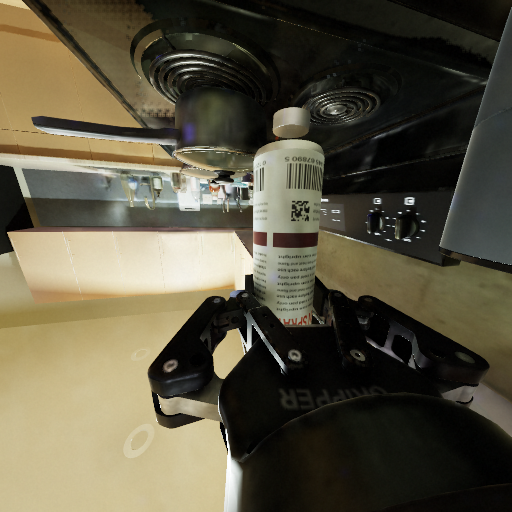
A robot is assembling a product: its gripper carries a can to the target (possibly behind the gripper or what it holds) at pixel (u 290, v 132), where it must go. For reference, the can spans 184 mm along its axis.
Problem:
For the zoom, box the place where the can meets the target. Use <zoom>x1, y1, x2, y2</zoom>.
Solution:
<zoom>160, 100, 380, 320</zoom>
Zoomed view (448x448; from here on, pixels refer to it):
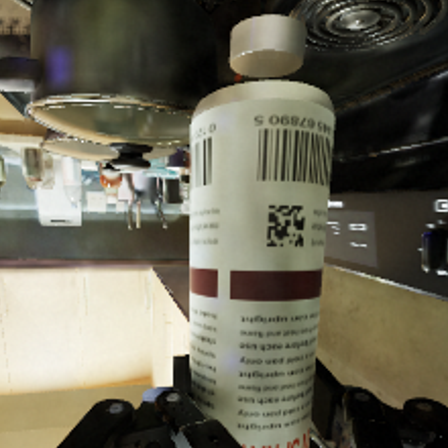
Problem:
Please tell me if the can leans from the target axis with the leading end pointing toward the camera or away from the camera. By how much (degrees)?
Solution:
6 deg away
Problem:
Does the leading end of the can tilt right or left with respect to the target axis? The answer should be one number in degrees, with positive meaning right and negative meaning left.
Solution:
-2
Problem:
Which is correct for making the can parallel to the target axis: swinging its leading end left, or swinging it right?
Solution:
Right
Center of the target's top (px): (265, 66)
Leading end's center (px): (261, 109)
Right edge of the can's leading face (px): (330, 106)
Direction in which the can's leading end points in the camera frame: [0.01, -0.98, -0.20]
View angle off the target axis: 72 deg
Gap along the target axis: 13 mm
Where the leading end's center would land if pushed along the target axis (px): (264, 68)
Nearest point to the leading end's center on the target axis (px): (262, 107)
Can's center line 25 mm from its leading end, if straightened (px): (255, 180)
